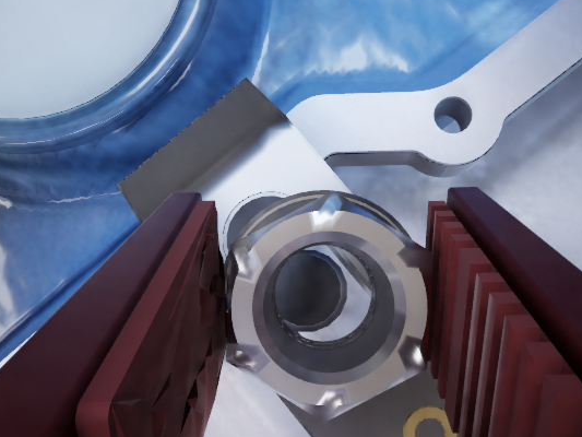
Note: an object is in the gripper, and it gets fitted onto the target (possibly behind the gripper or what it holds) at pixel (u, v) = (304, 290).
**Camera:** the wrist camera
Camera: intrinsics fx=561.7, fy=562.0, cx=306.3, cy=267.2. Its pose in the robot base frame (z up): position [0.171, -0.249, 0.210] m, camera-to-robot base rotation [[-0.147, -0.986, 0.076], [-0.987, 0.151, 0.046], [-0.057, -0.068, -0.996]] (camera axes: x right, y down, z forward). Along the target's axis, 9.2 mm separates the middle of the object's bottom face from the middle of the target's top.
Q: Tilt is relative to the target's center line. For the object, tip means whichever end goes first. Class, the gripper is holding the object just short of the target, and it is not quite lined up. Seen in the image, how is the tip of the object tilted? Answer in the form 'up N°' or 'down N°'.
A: up 5°
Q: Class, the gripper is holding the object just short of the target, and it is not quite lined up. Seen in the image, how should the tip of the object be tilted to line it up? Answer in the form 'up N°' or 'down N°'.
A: down 5°
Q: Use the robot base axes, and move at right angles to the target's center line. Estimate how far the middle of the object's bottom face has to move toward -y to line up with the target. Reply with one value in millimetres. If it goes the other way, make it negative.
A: -3.3
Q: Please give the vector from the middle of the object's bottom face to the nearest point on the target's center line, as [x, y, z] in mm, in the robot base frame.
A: [1.2, 3.3, 0.0]
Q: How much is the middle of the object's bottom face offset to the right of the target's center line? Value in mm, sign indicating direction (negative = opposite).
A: +3.5
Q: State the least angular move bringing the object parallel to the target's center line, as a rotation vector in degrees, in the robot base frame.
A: [-2, 6, 0]
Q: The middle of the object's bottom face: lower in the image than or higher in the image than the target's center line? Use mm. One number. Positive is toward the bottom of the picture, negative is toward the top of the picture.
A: +0.7
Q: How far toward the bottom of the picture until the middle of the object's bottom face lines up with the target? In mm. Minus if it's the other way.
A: -0.7
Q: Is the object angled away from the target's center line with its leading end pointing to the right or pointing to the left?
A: Left
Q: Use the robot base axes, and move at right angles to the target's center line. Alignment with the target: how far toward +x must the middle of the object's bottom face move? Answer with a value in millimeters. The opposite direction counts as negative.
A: +1.2
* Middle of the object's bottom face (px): x=323, y=293
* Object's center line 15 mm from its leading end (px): x=326, y=301
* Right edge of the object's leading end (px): x=424, y=292
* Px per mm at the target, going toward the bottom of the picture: 5.7
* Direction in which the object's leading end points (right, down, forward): [0.00, -0.02, 1.00]
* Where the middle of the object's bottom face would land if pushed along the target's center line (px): x=324, y=294
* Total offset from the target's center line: 3.5 mm
